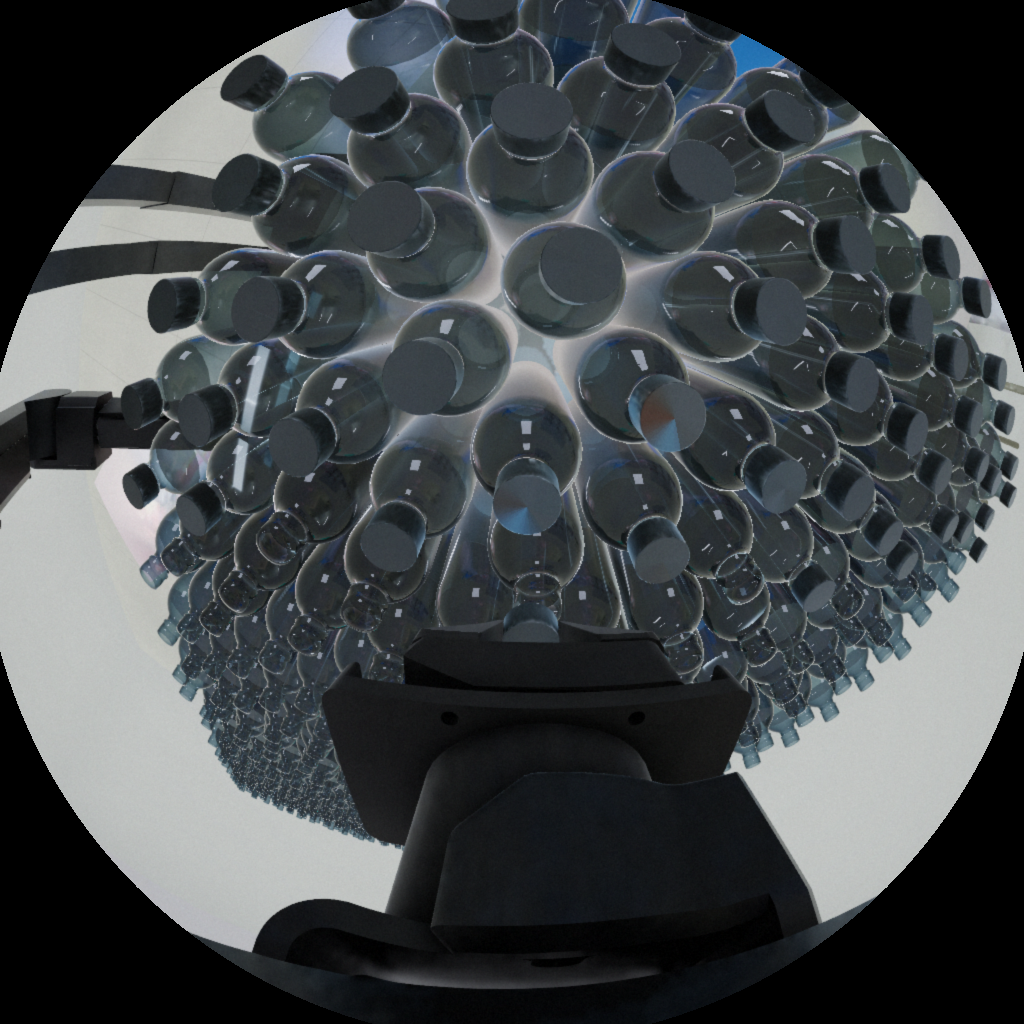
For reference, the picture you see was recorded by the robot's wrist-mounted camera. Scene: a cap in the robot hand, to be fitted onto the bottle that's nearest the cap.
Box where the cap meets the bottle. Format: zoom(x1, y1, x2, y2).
zoom(470, 550, 590, 670)
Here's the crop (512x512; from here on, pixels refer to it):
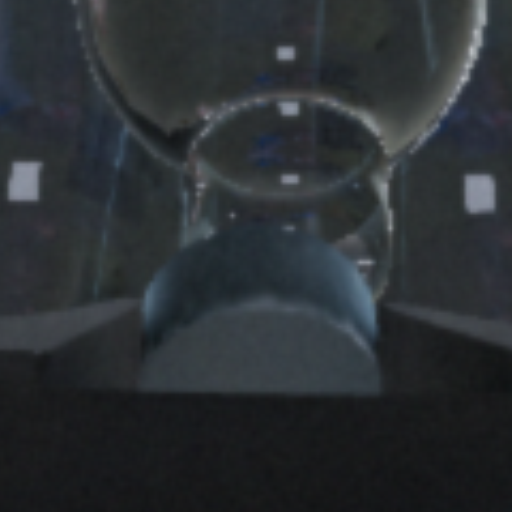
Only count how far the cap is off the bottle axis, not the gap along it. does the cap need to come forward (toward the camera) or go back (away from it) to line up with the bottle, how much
forward, 4.0 mm
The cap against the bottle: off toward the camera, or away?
away
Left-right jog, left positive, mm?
-3.9 mm
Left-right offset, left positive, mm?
3.9 mm
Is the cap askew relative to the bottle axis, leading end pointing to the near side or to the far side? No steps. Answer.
far side
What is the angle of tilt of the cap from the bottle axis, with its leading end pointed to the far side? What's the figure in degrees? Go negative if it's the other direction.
14
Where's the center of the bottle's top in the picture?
[289, 271]
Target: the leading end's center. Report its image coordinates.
[257, 323]
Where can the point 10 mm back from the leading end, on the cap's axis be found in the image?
[259, 372]
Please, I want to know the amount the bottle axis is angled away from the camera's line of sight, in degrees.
46
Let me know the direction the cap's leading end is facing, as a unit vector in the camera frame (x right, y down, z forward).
[0.03, -0.29, 0.96]
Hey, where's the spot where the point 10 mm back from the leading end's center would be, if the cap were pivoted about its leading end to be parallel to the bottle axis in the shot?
[257, 387]
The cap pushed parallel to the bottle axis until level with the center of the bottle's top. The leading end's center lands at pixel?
[257, 293]
